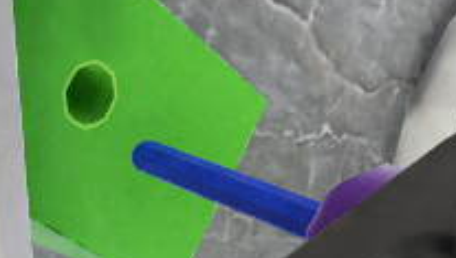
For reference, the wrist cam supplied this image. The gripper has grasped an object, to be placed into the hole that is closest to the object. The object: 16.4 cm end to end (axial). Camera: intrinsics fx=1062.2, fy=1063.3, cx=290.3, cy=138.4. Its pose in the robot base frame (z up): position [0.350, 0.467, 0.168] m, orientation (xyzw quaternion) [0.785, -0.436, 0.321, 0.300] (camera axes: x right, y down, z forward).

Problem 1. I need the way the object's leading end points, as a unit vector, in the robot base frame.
[0.08, -0.12, -0.99]

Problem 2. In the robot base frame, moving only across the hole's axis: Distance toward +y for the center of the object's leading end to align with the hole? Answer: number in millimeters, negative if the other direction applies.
2

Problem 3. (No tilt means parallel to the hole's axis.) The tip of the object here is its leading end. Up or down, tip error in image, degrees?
Up 3°

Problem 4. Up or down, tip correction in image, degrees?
Down 3°

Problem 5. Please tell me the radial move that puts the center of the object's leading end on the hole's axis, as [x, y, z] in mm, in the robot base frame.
[6.6, 1.6, 0.0]

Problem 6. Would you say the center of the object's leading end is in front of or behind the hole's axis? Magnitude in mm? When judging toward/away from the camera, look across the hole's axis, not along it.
0 mm

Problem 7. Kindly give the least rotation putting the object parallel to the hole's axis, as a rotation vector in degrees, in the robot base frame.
[7, 5, 0]

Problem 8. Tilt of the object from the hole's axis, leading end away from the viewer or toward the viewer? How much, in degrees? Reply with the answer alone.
Away, 8 degrees

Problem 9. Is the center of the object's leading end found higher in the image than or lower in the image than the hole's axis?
Lower

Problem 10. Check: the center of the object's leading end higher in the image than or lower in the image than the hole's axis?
Lower

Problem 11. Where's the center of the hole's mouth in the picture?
(90, 94)

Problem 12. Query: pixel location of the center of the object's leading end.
(139, 153)

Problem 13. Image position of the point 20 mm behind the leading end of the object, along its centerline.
(221, 185)

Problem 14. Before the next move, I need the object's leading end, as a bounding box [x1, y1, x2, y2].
[126, 138, 151, 168]

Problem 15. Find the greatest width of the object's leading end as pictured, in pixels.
30 px

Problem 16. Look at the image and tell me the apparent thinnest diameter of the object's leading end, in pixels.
24 px

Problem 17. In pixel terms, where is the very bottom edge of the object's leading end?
(134, 167)

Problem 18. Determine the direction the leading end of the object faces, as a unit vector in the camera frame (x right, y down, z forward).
[-0.66, -0.21, 0.72]

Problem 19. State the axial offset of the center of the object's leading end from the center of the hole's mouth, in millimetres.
14 mm

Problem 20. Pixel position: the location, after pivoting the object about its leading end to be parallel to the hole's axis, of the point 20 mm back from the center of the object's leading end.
(236, 182)

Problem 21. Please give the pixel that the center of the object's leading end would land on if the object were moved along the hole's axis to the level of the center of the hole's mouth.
(78, 135)
